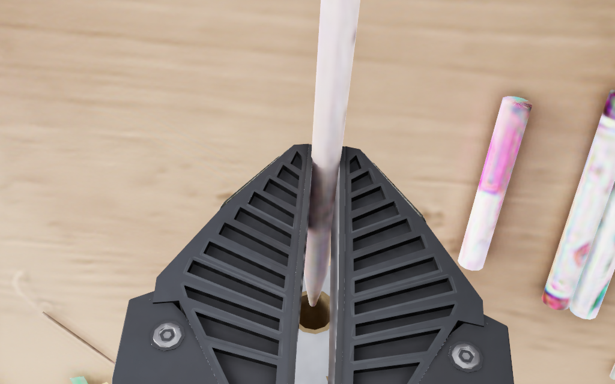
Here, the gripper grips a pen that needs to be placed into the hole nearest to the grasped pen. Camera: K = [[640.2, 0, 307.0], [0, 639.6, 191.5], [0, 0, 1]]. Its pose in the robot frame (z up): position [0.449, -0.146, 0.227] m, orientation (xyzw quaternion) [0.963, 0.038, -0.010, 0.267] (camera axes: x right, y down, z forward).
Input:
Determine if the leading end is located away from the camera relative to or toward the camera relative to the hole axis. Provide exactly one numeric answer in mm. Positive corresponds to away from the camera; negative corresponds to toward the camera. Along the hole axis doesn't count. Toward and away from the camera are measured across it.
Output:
+2.4

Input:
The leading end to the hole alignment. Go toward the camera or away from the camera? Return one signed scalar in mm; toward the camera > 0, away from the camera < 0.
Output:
+2.4

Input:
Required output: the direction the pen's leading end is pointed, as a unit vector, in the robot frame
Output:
[0.01, -0.91, -0.41]

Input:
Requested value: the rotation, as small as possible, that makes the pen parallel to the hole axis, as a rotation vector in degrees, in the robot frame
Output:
[0, 0, -1]

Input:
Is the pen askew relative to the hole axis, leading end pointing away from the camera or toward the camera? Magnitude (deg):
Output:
0°

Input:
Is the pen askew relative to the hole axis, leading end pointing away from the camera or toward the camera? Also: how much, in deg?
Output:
0°

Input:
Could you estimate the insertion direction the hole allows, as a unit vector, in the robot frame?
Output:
[0.00, -0.92, -0.40]

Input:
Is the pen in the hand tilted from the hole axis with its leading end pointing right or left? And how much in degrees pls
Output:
1° right

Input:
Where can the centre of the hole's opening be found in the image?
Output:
(313, 311)

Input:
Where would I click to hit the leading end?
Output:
(312, 303)

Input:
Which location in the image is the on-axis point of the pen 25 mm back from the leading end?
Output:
(316, 263)

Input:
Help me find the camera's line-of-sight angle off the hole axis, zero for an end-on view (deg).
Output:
25

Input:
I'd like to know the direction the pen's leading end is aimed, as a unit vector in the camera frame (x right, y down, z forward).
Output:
[-0.03, 0.57, 0.82]

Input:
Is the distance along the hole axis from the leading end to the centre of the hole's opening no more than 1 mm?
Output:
yes

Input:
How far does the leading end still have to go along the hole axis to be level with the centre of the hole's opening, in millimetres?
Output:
0.3 mm

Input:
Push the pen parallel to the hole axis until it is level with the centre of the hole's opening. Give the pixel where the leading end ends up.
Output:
(312, 303)

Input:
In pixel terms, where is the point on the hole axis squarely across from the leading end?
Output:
(313, 310)
